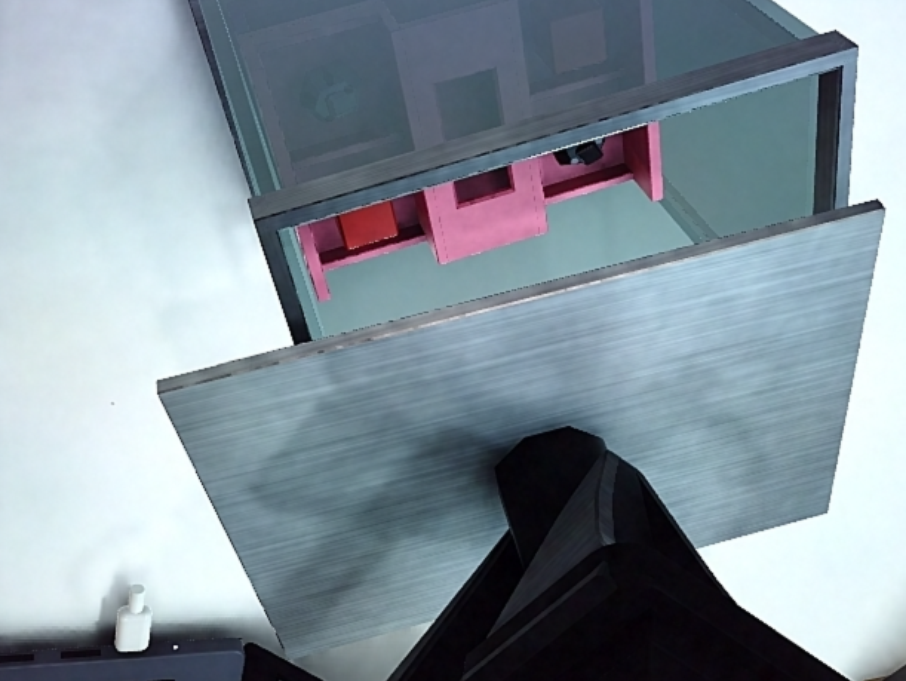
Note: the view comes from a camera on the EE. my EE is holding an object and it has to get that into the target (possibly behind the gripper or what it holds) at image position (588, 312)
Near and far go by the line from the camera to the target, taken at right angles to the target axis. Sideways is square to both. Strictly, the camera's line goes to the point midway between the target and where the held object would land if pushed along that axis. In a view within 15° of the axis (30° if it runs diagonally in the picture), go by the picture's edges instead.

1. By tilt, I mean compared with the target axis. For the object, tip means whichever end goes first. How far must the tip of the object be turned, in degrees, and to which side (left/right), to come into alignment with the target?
6.5 degrees, left

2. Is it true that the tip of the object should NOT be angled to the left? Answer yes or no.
no

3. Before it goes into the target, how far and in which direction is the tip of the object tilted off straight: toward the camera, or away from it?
6.3° toward the camera

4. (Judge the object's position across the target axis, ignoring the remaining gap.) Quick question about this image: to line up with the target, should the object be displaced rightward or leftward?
It should be displaced rightward.

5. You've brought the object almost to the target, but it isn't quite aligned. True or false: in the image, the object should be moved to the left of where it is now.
False

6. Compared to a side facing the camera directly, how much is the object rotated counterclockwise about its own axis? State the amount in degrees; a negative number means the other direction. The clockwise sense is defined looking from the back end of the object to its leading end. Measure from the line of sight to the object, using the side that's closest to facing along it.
-7.9

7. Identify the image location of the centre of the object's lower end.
(532, 417)

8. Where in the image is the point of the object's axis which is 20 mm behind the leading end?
(563, 502)

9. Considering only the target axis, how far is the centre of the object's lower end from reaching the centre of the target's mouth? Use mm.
22 mm

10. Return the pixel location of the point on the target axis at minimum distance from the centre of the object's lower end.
(630, 378)

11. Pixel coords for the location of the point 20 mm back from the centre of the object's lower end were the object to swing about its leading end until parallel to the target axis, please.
(570, 489)

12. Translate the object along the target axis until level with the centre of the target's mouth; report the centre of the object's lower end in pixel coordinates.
(497, 348)
